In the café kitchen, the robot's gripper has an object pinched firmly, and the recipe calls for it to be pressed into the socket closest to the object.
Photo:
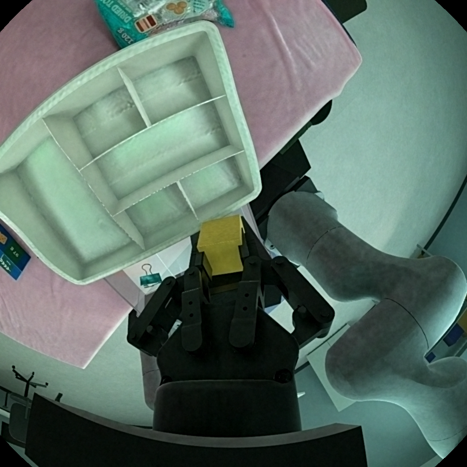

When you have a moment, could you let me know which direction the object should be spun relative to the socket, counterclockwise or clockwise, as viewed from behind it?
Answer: Counterclockwise

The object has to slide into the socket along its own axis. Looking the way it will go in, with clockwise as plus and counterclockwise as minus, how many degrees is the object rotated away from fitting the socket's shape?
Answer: +17°

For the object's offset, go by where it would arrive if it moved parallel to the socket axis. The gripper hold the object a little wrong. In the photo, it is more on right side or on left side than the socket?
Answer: Right side

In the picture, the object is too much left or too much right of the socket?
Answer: Too much right

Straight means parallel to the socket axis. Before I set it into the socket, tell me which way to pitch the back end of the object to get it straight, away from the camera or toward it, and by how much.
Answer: Away from the camera by 4°

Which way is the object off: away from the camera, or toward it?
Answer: away

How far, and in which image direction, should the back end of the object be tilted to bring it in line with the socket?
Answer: 11° to the right

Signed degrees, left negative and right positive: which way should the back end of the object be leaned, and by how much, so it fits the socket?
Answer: +11°

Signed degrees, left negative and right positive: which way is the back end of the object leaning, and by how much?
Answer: -11°
